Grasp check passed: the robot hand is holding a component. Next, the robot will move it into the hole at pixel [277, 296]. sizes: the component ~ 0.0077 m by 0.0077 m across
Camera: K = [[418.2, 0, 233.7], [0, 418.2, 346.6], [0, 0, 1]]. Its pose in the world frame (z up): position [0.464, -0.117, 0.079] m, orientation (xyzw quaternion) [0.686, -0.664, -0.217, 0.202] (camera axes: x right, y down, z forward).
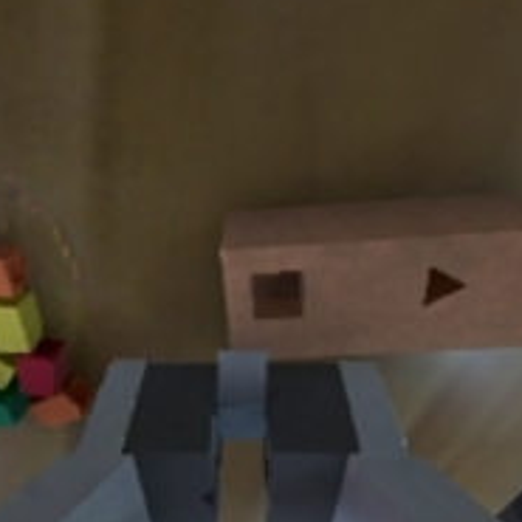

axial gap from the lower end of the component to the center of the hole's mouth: 6.9 mm
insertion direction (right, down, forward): [0.03, -0.57, 0.82]
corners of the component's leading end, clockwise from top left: [217, 350], [267, 350], [266, 386], [220, 386]
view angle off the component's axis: 42 degrees
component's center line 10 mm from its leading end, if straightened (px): [242, 412]
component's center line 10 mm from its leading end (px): [242, 416]
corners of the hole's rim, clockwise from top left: [250, 274], [304, 270], [303, 317], [252, 320]

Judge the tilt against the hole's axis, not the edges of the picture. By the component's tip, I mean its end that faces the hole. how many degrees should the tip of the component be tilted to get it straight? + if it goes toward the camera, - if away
-5°

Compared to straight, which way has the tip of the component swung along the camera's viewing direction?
Toward the camera
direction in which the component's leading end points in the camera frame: [0.03, -0.63, 0.77]

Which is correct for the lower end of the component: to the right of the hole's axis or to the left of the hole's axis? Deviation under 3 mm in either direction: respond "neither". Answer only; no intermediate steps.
left

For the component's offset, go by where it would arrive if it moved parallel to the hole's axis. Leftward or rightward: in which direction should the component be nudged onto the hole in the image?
Rightward
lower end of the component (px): [243, 368]

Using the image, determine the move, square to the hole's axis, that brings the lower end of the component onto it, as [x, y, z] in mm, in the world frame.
[9.6, -5.1, 0.0]

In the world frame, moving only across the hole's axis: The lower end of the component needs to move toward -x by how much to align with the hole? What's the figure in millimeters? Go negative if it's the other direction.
-9.6

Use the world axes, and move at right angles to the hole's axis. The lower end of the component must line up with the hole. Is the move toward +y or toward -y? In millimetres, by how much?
-y, 5.1 mm
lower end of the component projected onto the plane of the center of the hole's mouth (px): [243, 344]

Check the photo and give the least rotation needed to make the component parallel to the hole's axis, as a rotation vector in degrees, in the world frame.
[0, 5, 0]

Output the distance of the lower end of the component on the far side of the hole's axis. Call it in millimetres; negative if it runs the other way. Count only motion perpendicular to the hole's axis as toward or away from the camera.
+9.1

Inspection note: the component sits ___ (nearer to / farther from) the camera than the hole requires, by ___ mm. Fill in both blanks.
Farther from, 9.1 mm
